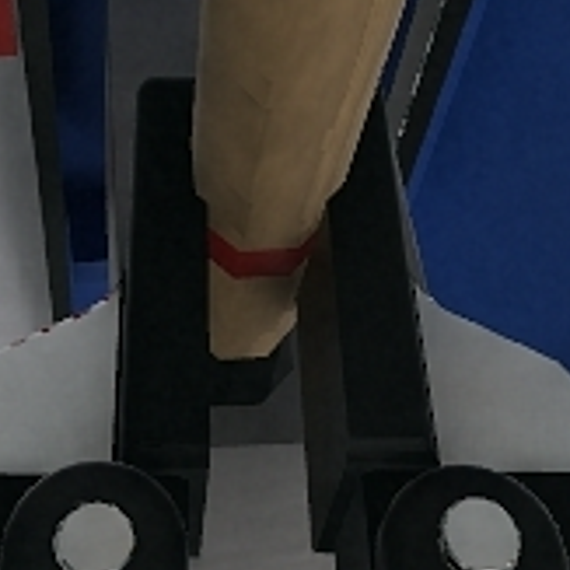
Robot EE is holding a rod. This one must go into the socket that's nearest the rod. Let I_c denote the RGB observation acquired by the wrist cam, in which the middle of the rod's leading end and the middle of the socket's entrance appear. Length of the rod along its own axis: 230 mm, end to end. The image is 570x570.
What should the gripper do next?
Tilt the rod's tail end 9.1° farther from the camera, pivoting on its leading end. Then guide it straight in.
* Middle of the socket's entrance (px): (228,348)
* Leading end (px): (237,307)
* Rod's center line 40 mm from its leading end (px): (275,119)
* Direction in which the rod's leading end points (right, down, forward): [-0.04, 0.46, 0.89]
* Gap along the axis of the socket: 1.0 cm
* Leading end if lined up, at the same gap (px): (236,306)
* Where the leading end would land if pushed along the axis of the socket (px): (229,349)
